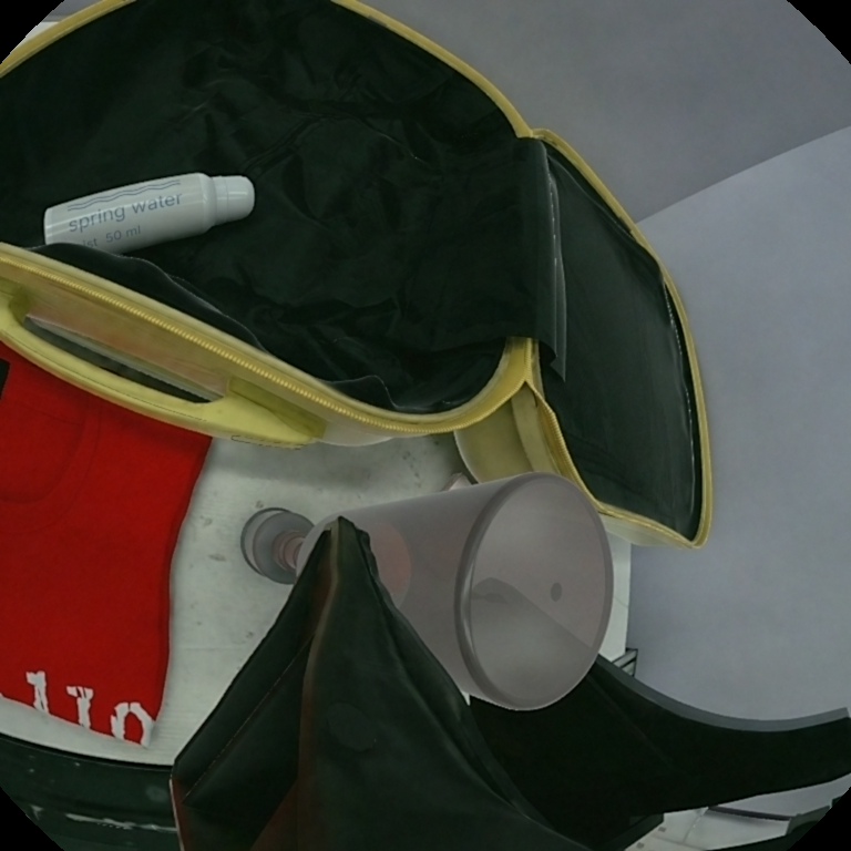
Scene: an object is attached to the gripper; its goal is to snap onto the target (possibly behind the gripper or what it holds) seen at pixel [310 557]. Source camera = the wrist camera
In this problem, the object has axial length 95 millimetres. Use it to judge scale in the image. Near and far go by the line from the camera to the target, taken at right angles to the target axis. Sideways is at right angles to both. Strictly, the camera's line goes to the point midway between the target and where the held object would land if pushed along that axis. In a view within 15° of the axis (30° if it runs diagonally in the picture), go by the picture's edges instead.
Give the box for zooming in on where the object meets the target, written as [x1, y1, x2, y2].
[290, 430, 470, 610]
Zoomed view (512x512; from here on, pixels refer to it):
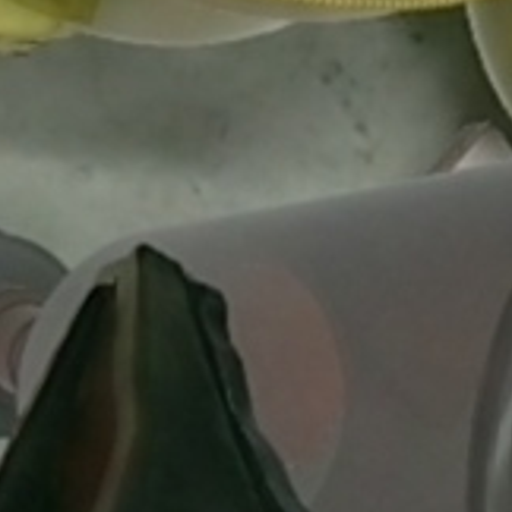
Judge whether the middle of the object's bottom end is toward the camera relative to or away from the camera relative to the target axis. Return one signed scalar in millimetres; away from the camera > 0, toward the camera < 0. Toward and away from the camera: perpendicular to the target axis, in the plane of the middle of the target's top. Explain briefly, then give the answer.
Leading end at [191, 400], target at [56, 362]
Gap along the axis ≈ 31.2 mm
Pushed straight on, it lands at [115, 374]
Its miss has a component of 59.0 px away from the camera
Scale that way ≈ 5.82 px/mm
Offset = 59.0 / 5.82 = 10.1 mm
=> 10.1
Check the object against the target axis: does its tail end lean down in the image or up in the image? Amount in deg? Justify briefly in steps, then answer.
Leading end at [191, 400]
50 mm back along its center line: [396, 430]
If it were straight, that would be at [393, 463]
The difference has a component of 32.1 px up in the image
At about 9.71 px/mm, that's 32.1 / 9.71 = 3.3 mm
Its tail end leans asin(3.3 / 50) = 4° that way, so its leading end points down in the image
=> 4° up
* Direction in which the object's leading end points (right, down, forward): [-0.56, 0.26, 0.79]
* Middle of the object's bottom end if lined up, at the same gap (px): [123, 388]
